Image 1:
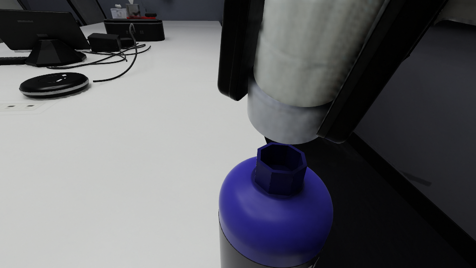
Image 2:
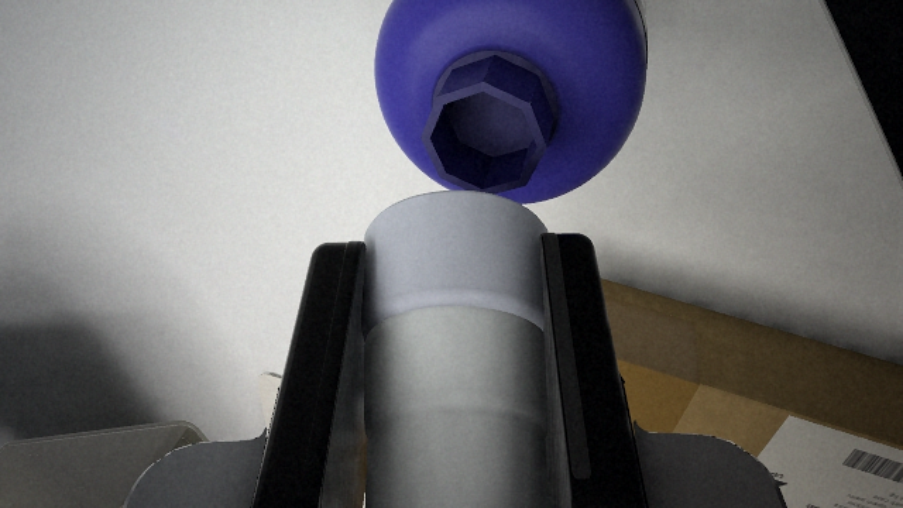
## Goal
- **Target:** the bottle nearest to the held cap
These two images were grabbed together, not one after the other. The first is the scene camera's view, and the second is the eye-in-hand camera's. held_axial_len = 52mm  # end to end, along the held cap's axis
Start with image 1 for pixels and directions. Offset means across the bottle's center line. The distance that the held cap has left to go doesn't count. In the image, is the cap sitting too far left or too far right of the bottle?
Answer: Left
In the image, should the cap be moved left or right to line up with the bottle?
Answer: Right
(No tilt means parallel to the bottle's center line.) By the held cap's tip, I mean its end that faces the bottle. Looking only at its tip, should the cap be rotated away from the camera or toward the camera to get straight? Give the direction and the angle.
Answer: Toward the camera, 24.4°
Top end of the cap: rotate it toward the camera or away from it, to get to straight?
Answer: Away
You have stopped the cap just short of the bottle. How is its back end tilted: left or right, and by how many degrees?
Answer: Right, 4.9°
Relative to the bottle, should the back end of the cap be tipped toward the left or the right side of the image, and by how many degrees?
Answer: Toward the left side, 4.9 degrees
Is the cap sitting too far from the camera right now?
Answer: No
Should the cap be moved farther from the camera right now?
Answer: Yes
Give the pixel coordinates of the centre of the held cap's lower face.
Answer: [286, 110]
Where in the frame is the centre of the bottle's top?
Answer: [281, 156]
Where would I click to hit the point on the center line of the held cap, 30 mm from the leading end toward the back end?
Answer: [316, 11]
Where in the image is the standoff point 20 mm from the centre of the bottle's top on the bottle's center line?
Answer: [289, 109]
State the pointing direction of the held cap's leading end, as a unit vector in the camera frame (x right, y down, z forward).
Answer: [0.01, 0.54, 0.84]
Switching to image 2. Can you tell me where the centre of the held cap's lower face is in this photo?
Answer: [457, 243]
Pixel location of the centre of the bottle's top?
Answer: [482, 143]
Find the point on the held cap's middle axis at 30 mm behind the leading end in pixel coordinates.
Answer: [456, 467]
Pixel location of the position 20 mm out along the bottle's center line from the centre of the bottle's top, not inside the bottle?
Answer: [456, 213]
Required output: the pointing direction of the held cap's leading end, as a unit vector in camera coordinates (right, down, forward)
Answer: [0.01, -0.86, 0.52]
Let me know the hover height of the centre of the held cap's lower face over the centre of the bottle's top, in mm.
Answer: 21.3 mm
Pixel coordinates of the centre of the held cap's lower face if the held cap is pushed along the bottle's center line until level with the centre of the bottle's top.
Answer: [484, 166]
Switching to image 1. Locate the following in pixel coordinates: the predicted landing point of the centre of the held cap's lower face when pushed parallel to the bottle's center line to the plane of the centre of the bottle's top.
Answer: [278, 163]
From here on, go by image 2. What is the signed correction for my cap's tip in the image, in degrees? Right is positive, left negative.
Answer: 16.6°
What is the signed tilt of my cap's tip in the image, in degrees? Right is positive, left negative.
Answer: -16.6°
